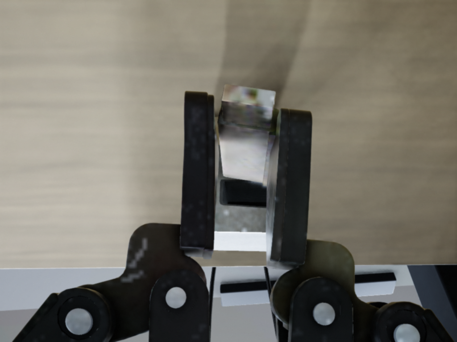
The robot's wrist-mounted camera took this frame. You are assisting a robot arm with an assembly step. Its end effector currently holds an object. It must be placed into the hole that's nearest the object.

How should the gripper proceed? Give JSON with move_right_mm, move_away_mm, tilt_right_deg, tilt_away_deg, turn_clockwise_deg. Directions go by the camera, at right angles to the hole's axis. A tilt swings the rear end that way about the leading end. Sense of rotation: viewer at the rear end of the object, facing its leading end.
{"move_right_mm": -0.1, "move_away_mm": -6.2, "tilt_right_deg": -1, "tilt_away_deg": -2, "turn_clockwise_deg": -8}

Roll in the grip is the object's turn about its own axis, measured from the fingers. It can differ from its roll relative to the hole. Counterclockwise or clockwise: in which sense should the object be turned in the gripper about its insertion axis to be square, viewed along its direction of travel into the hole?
Counterclockwise

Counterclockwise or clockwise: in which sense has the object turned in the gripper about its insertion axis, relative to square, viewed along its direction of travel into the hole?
Clockwise
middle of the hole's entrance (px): [247, 193]
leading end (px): [246, 172]
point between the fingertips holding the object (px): [248, 107]
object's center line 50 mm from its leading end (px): [249, 103]
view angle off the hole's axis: 14°
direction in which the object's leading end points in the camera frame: [0.02, 0.32, 0.95]

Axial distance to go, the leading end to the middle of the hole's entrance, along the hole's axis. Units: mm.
Unclear from nearly end-on: roughly 0 to 12 mm. A side view would settle it.
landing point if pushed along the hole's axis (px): [247, 175]
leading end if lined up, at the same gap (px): [247, 191]
